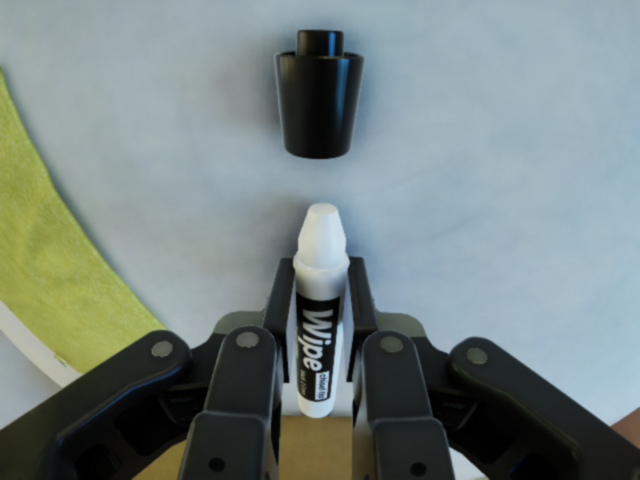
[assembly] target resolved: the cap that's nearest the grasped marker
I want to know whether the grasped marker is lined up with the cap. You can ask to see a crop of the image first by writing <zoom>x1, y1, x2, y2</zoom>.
<zoom>220, 40, 510, 330</zoom>
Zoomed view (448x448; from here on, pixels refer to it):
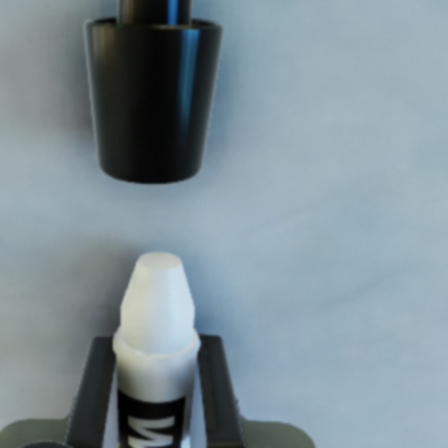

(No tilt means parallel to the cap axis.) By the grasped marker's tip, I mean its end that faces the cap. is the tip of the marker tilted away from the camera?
yes

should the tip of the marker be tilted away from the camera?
no

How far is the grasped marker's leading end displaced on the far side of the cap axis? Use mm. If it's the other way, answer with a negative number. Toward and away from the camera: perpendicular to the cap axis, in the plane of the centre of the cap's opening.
3.1

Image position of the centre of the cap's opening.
(150, 163)

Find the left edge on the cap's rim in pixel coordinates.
(103, 162)

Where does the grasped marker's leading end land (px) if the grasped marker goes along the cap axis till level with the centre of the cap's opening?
(163, 157)

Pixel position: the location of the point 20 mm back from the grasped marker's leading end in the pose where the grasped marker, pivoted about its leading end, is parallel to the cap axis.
(156, 339)
